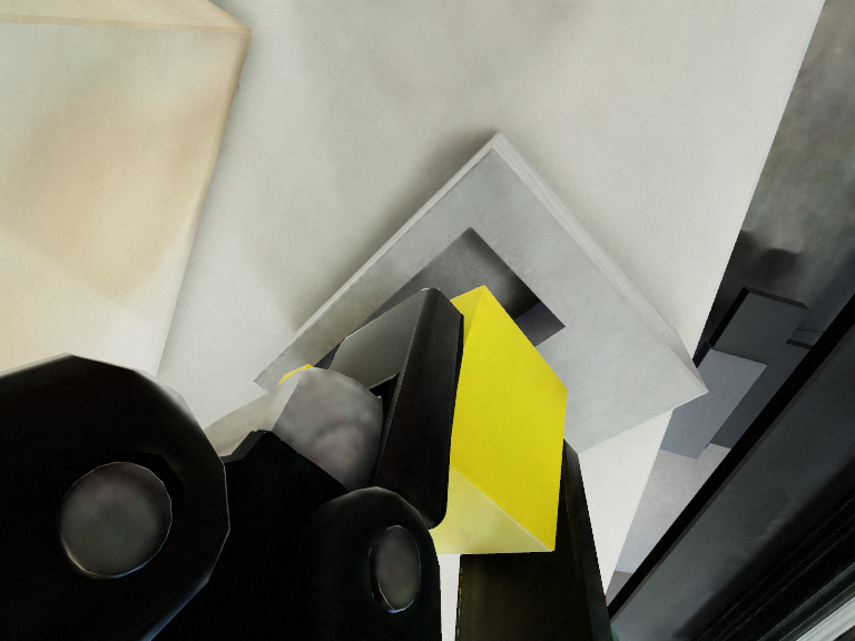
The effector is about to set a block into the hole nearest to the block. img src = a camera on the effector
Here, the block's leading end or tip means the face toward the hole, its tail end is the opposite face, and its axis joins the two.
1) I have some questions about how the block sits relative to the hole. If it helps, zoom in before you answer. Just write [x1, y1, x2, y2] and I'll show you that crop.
[230, 80, 700, 550]
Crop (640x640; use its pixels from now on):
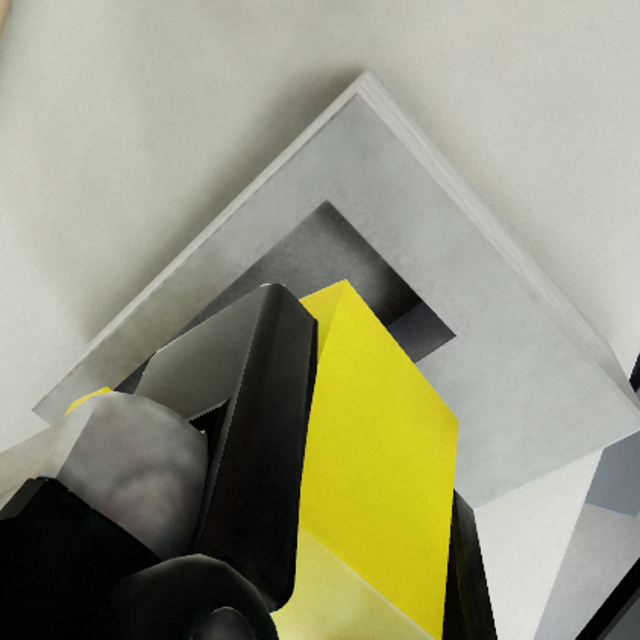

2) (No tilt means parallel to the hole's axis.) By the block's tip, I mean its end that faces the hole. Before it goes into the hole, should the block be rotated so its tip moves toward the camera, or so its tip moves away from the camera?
It should be rotated so its tip moves away from the camera.

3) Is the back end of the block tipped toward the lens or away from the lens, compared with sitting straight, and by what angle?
Away from the lens, 14°

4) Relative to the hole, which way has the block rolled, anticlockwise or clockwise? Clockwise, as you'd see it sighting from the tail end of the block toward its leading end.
clockwise

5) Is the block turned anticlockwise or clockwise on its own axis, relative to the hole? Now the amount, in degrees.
clockwise, 9°

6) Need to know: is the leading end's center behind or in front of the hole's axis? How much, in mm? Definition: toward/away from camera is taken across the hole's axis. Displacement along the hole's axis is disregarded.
behind, 0.4 mm

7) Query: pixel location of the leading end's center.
(243, 407)

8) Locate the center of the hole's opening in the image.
(255, 375)

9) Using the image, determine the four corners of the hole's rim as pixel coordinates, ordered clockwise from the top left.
(92, 407), (326, 198), (456, 336), (204, 502)

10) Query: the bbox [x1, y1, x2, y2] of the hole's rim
[92, 198, 456, 502]

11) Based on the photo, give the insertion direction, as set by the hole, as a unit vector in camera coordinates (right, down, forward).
[0.20, -0.49, 0.85]

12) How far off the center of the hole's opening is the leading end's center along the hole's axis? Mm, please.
8.6 mm

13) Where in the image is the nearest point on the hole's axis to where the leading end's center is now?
(243, 405)

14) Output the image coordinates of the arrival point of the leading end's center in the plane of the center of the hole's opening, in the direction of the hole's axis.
(255, 377)
